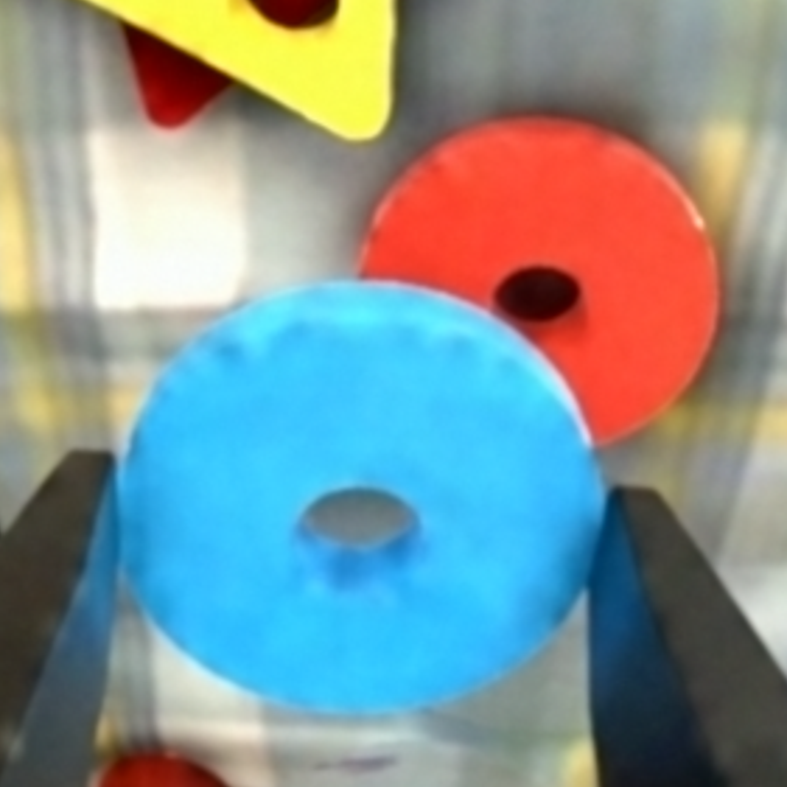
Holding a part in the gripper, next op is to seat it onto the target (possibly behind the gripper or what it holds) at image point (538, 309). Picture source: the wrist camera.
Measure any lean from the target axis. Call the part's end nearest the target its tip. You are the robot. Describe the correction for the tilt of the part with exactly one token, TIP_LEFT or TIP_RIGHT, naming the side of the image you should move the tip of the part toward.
TIP_RIGHT
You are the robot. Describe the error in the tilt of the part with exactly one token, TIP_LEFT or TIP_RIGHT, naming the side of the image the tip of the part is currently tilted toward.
TIP_LEFT
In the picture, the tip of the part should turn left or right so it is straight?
right
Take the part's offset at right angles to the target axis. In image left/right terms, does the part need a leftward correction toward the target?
No
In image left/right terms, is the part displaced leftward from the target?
Yes
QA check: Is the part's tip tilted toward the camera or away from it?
The tip is tilted 3° away from the camera.
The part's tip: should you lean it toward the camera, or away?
toward
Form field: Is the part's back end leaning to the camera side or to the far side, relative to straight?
The back end leans 3° to the camera side.
